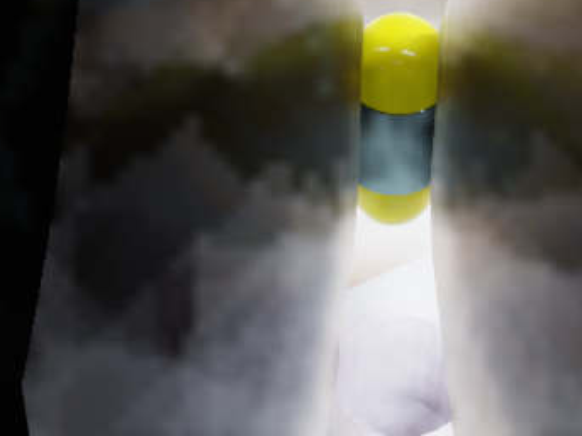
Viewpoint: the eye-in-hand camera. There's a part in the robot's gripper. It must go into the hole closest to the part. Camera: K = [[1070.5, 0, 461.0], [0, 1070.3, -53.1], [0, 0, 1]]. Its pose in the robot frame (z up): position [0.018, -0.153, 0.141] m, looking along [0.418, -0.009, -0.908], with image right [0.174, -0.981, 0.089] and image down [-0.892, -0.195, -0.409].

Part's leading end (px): (391, 213)
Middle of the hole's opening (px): (401, 373)
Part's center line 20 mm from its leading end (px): (400, 39)
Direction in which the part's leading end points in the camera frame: [-0.07, 0.85, 0.52]
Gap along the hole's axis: 13.2 mm
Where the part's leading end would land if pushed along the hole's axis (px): (384, 308)
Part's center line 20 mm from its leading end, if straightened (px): (405, 40)
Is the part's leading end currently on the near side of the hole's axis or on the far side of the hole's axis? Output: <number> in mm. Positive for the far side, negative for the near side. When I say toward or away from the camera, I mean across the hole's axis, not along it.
7.2
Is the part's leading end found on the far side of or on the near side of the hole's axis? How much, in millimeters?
Far side, 7.2 mm
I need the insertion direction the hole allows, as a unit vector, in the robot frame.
[-0.55, -0.08, -0.83]
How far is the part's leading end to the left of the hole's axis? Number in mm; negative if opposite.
2.3
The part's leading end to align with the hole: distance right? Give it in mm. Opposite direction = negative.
2.3
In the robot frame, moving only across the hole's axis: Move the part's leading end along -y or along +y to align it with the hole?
-y
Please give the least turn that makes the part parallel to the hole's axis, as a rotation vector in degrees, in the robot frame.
[1, 0, -1]
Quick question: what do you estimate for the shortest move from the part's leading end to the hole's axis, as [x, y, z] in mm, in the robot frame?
[-5.7, -2.8, 4.1]
